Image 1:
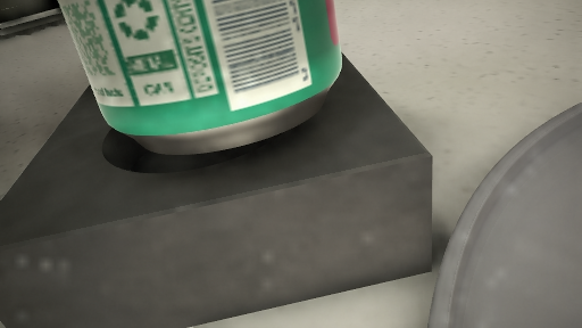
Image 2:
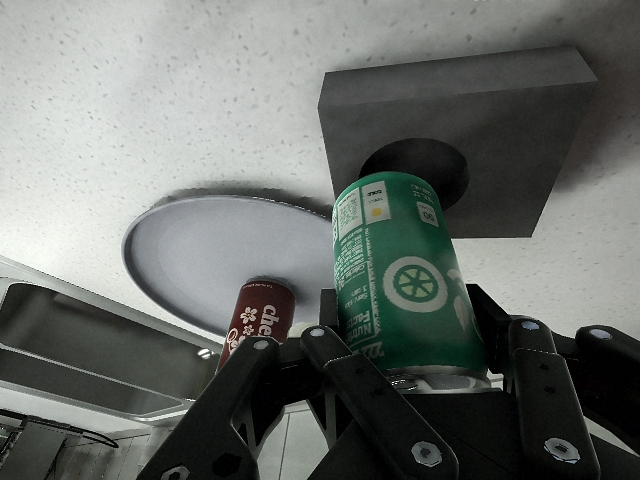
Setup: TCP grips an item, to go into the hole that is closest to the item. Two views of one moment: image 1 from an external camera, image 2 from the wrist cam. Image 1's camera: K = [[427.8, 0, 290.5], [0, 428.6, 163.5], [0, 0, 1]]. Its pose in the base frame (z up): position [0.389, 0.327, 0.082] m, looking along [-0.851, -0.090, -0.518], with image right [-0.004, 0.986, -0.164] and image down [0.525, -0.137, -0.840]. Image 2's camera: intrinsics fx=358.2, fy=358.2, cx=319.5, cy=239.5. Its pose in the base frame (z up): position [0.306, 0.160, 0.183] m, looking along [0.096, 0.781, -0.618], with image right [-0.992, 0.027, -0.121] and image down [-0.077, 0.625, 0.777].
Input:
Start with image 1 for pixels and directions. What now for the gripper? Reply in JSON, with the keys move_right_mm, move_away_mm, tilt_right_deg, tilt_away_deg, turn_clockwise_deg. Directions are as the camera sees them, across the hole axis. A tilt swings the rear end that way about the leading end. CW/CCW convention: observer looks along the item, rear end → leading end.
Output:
{"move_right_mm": -7.4, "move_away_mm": 16.8, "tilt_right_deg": 0, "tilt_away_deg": -7, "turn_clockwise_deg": 0}
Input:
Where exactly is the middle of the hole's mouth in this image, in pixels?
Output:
(204, 116)
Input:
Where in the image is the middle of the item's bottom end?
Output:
(233, 116)
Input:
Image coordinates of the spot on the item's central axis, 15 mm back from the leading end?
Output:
(218, 57)
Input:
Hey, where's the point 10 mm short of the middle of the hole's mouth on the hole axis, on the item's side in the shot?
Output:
(195, 84)
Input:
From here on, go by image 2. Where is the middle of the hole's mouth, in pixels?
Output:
(412, 183)
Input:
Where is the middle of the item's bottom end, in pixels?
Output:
(382, 203)
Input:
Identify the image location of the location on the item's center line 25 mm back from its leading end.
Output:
(388, 236)
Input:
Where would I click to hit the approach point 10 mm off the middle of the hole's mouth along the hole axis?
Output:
(412, 196)
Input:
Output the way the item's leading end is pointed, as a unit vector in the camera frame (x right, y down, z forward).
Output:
[0.00, -0.76, 0.65]
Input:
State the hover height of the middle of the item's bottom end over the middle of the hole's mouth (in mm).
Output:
5.0
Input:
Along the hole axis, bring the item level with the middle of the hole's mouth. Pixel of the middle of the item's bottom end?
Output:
(383, 196)
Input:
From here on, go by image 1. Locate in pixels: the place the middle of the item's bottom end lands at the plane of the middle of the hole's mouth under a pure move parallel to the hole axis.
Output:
(238, 134)
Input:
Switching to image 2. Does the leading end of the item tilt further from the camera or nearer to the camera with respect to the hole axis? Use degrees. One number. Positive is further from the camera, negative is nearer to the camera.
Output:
1
